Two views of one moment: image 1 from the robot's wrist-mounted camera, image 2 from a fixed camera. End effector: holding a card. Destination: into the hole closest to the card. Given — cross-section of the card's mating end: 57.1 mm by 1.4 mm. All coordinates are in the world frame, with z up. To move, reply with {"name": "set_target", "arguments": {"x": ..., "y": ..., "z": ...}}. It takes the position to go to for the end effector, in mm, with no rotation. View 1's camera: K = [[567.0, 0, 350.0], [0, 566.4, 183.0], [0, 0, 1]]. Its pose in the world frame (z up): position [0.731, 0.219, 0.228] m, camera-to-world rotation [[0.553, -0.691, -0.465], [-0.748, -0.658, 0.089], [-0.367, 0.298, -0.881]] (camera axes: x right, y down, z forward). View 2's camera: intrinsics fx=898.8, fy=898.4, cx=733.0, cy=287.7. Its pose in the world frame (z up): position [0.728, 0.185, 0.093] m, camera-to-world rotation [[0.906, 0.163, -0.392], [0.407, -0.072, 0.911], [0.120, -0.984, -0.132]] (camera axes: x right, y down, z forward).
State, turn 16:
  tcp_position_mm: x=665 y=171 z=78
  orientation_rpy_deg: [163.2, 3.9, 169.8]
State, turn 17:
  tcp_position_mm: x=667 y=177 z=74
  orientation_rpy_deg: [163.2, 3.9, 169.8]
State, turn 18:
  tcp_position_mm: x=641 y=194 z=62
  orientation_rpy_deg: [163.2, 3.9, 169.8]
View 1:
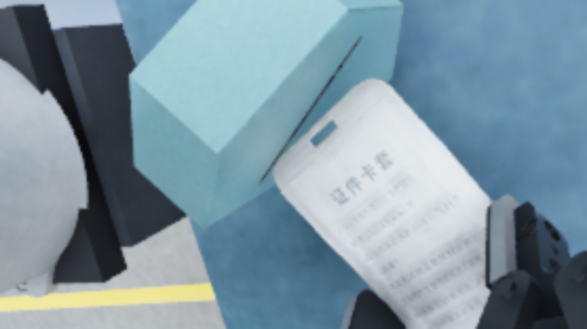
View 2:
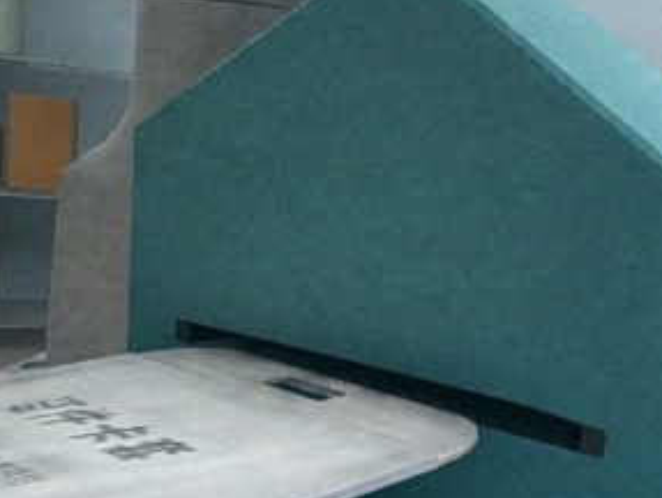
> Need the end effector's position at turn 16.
x=665 y=171 z=78
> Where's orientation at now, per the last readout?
[163.2, 3.9, 169.8]
